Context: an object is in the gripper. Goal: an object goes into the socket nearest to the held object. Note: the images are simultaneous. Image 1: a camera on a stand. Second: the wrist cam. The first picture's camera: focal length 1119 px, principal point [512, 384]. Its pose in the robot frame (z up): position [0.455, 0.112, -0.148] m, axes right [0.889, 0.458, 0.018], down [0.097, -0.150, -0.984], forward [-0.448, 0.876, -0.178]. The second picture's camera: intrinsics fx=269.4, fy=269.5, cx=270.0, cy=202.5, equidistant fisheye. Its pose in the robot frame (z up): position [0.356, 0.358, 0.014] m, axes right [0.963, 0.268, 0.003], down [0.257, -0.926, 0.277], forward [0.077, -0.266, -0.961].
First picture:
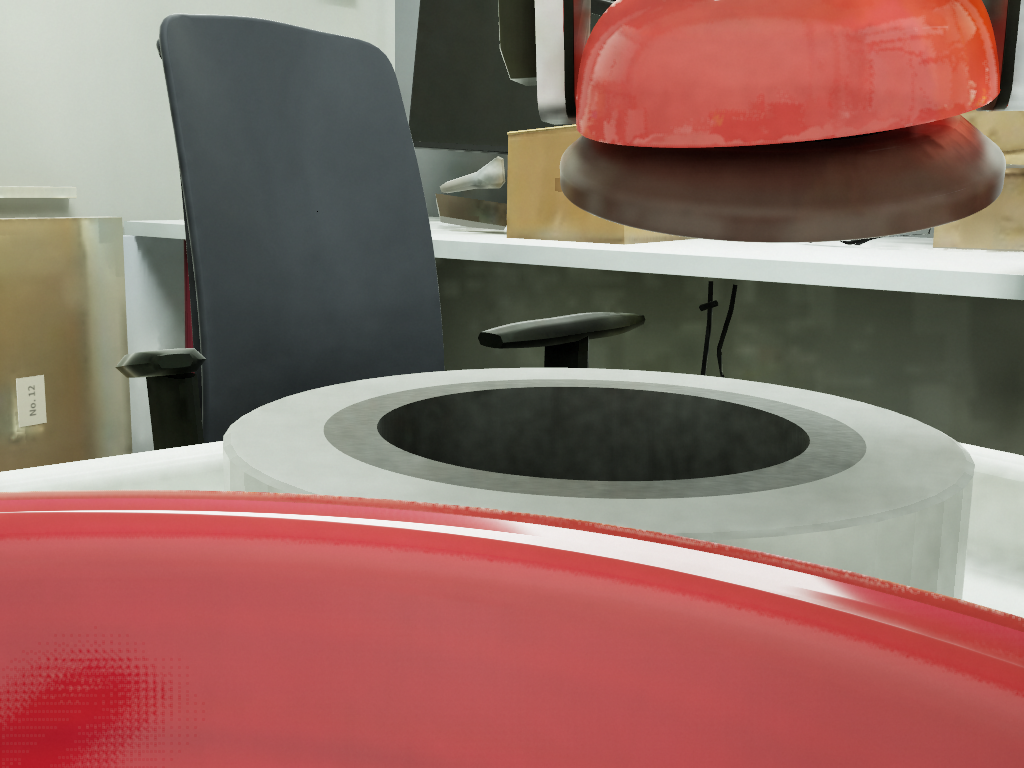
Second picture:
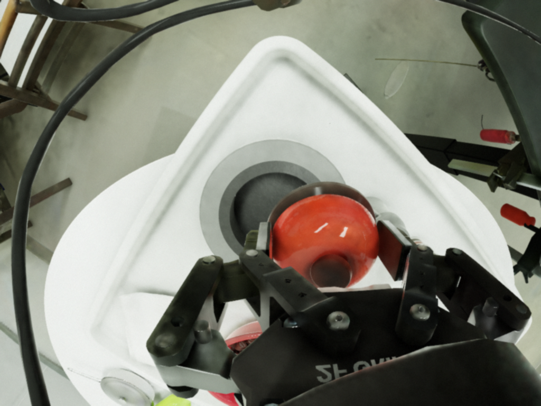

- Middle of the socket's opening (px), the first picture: [590, 425]
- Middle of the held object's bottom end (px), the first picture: [772, 177]
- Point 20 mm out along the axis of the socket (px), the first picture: [594, 312]
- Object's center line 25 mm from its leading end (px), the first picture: [779, 24]
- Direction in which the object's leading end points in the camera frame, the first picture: [0.05, 0.91, 0.42]
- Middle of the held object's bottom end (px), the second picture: [321, 230]
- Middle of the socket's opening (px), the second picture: [275, 218]
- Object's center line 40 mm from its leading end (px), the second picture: [331, 275]
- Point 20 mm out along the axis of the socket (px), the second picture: [276, 227]
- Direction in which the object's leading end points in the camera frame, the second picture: [0.02, -0.52, 0.86]
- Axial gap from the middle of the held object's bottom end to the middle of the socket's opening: 43 mm
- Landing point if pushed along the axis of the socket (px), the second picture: [311, 210]
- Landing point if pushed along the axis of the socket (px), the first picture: [758, 427]

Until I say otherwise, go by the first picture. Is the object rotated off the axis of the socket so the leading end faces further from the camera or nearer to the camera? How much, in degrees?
Further, 15.1°

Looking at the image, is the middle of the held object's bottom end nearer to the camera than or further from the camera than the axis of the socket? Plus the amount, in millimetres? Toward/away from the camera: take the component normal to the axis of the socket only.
Further, 5 mm

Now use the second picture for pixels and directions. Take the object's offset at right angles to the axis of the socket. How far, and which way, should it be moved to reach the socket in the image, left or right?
30 mm left

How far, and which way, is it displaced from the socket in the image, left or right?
30 mm right

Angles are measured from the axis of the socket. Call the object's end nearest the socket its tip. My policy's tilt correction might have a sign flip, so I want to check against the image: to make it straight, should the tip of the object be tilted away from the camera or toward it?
The tip should be tilted away from the camera.

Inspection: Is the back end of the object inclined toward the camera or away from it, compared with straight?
The back end is inclined 14.3° away from the camera.
